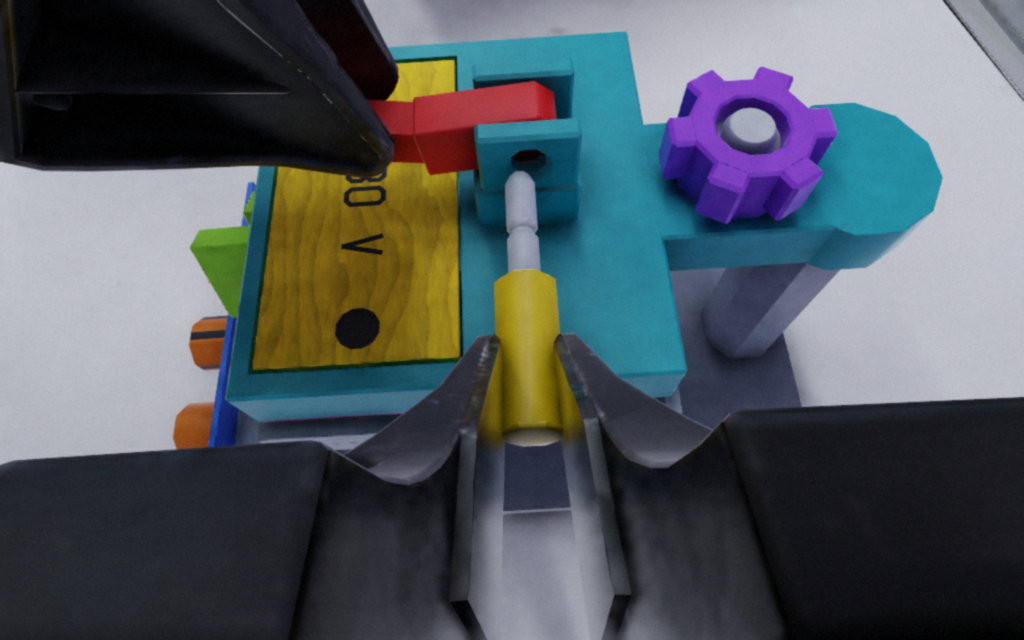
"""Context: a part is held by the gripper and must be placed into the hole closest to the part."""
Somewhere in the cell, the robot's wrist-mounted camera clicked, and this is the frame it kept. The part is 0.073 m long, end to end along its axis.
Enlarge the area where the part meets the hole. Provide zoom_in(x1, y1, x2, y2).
zoom_in(420, 90, 600, 270)
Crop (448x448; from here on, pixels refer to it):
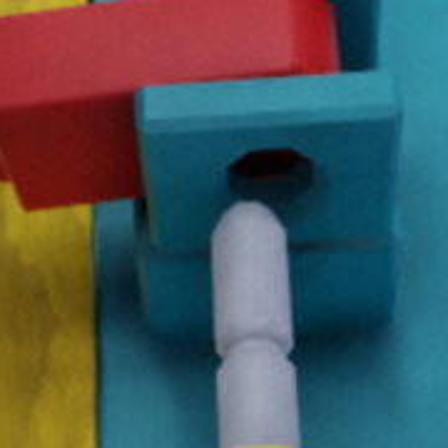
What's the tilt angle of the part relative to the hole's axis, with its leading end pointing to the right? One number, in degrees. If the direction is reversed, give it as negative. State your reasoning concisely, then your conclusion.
Leading end at [247, 215]
20 mm back along its center line: [255, 367]
If it were straight, that would be at [255, 372]
The difference has a component of 0.5 px to the right
At about 9.63 px/mm, that's 0.5 / 9.63 = 0.1 mm
Its rear end leans asin(0.1 / 20) = 0° that way
So: 0
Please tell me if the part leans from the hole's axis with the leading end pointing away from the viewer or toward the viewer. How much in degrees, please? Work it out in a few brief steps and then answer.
If it were straight, the part would be seen about 53° from end-on
It's seen about 50° from end-on
Its rear end leans 53 - 50 = 3° toward the viewer, so its leading end points away from the viewer
So: Away, 3 deg
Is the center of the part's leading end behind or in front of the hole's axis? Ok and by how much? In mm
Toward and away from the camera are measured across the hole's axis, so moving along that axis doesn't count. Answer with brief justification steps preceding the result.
Leading end at [247, 215], hole at [271, 185]
Gap along the axis ≈ 3.5 mm
Pushed straight in, it lands at [246, 189]
Its miss has a component of 2.0 px away from the viewer
Scale that way ≈ 5.75 px/mm
Offset = 2.0 / 5.75 = 0.3 mm
So: Behind, 0.3 mm
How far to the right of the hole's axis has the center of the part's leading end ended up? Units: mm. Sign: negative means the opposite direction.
-2.9
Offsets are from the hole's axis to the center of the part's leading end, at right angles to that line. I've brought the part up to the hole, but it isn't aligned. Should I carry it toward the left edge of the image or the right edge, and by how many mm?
The right edge, 2.9 mm
